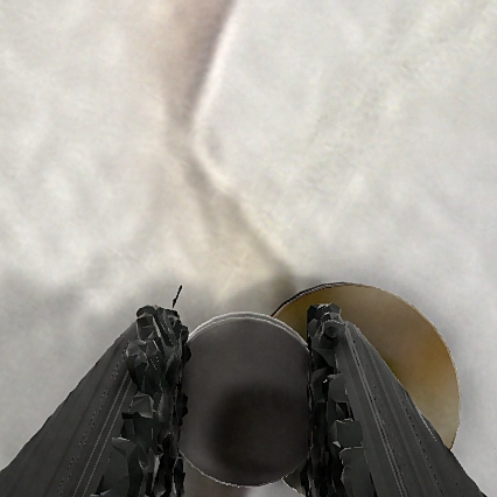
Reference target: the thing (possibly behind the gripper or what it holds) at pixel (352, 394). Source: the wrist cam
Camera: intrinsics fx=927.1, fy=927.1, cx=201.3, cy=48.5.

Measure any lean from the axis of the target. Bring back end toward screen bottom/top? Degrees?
Toward screen top, 7.0°

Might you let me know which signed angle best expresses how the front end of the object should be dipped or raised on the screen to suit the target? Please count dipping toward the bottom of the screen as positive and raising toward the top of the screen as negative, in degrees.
+7.0°

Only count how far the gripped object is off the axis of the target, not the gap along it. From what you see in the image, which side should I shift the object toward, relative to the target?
The right
